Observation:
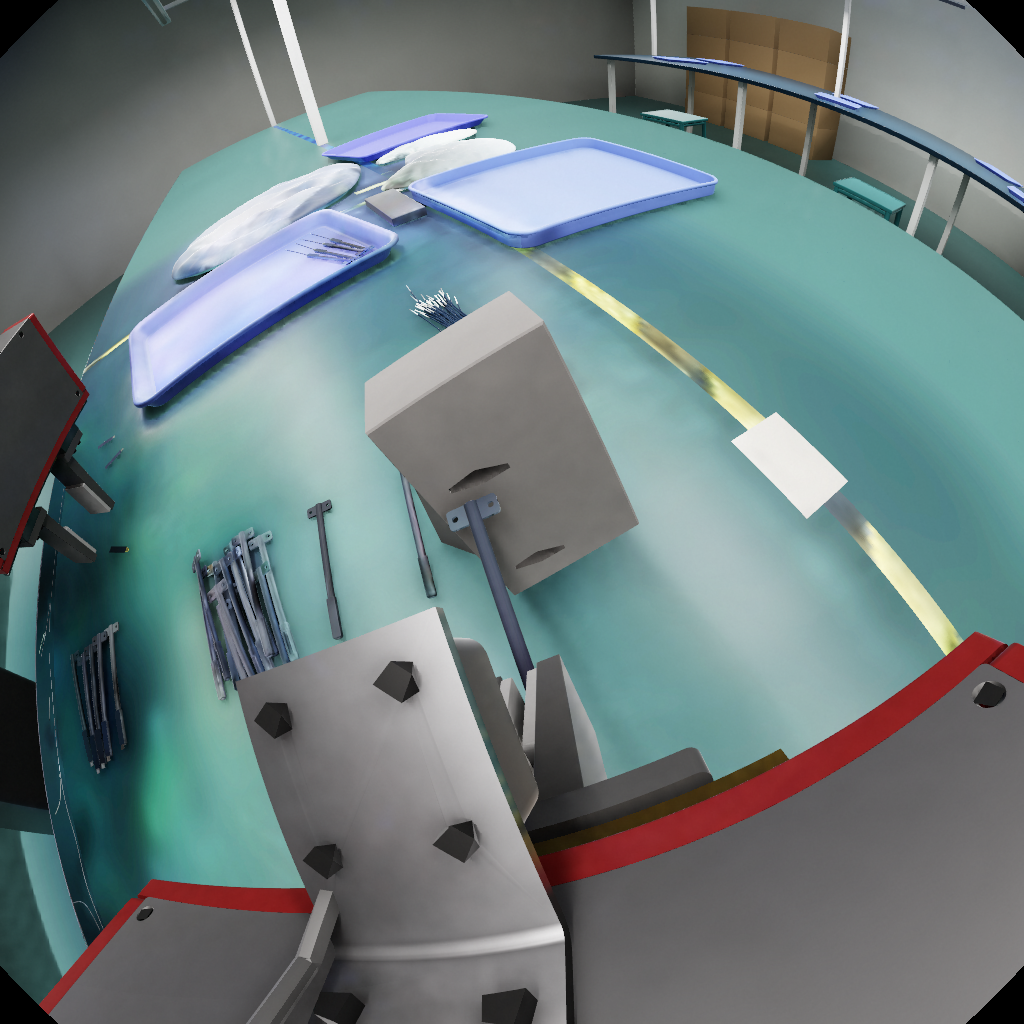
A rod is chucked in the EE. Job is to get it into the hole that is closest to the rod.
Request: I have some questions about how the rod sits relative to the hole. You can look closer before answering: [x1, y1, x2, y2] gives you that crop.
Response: [350, 420, 610, 680]
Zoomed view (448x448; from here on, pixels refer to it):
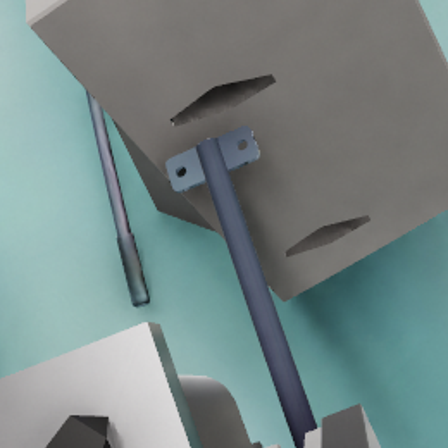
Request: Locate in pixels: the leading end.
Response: [206, 142]
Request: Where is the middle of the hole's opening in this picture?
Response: [221, 98]
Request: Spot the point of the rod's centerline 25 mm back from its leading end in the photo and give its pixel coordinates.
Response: [244, 257]
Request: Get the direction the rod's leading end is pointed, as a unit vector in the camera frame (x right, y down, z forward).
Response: [-0.32, -0.84, 0.45]
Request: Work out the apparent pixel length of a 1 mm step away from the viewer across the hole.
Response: 4.2
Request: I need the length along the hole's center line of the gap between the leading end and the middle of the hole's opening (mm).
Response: 2.4
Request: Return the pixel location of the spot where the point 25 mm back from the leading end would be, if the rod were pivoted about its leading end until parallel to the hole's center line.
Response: [235, 232]
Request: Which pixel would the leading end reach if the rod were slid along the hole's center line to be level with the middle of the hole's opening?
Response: [203, 135]
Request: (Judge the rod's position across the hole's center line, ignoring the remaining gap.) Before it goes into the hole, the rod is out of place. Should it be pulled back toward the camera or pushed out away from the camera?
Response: Pulled back
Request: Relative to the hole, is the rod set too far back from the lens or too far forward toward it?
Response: Too far back from the lens, 7.1 mm.
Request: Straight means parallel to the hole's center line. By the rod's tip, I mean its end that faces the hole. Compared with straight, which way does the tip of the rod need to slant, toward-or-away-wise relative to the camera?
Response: Away from the camera
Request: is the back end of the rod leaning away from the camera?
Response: yes
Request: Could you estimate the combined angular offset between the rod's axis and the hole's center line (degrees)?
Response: 21
